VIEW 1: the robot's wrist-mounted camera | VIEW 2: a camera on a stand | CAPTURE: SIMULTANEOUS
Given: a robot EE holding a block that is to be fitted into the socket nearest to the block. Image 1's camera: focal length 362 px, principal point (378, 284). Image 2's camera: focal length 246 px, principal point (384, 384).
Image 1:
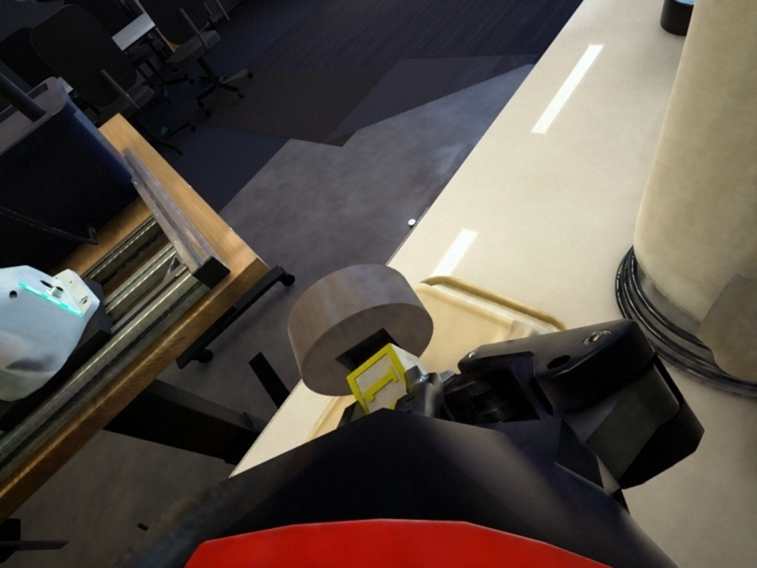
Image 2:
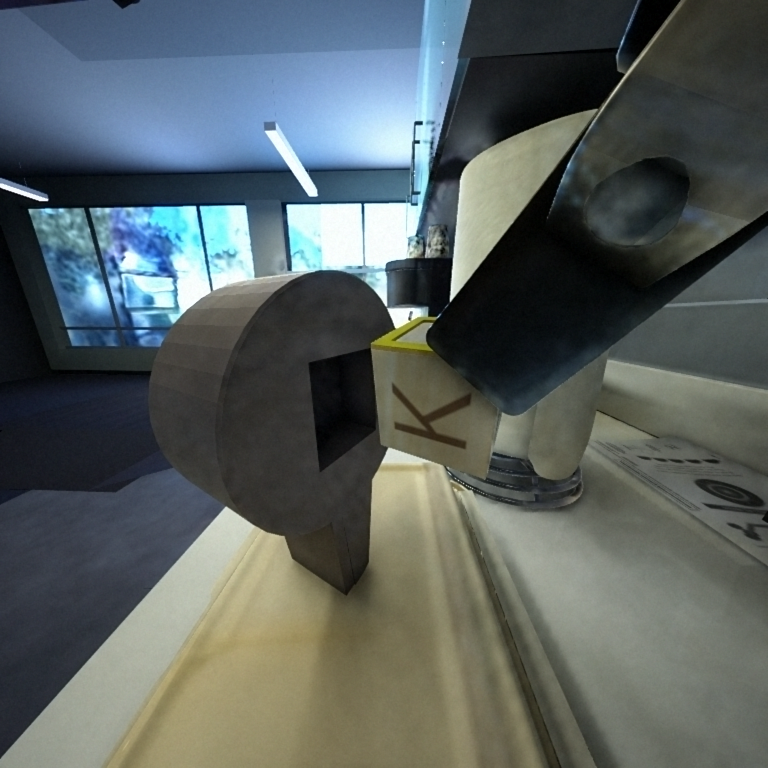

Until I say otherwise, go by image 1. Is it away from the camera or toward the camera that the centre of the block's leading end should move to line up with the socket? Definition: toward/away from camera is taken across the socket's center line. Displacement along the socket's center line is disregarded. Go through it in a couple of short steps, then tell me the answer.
Image 1: leading end at (383, 366), socket at (371, 354)
Image 2: leading end at (399, 377), socket at (349, 403)
Let g be the gap along the axis, d the offset away from image 1's camera, and s the offset to the right in image 1
s ≈ 3.3 mm
In image 1 it looks 8.3 mm out along the axis: 0.86 g + 0.52 d = 8.3
In image 2 it looks -11.0 mm across the axis (down is positive): 0.97 d - 0.25 s = -11.0
Solving: g = 16.0 mm, d = -10.5 mm
=> Away
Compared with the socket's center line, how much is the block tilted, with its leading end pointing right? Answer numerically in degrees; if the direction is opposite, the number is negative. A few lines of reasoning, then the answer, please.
Leading end at (383, 366)
10 mm back along its center line: (391, 382)
If it were straight, that would be at (391, 382)
The difference has a component of 0.3 px right
At about 1.98 px/mm, that's 0.3 / 1.98 = 0.2 mm
Its back end leans asin(0.2 / 10) = 1° that way, so its leading end points left
=> -1
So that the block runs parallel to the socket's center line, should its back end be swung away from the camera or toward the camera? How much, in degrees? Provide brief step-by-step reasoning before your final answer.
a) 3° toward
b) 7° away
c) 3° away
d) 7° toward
If it were straight, the block would be seen about 61° from end-on
It's seen about 64° from end-on
Its back end leans 64 - 61 = 3° away from the camera, so its leading end points toward the camera
=> a
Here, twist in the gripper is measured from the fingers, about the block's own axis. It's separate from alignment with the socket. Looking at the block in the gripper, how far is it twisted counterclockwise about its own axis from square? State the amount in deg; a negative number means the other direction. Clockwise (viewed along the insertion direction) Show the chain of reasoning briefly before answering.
Across its leading end, its midline runs from (363, 382) to (404, 350)
Square in the fingers, that would run from (360, 380) to (407, 352)
So it's rolled about 14° counterclockwise
=> 14
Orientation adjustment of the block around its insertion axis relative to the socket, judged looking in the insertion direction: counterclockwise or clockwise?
clockwise
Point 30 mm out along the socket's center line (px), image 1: (392, 400)
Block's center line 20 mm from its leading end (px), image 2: (466, 389)
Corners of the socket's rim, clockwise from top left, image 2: (308, 362), (373, 346), (375, 429), (319, 472)
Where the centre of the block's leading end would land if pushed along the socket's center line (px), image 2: (357, 371)
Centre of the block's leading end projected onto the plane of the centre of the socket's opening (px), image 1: (372, 343)
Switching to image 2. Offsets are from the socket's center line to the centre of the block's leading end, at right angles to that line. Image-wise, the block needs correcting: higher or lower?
Lower
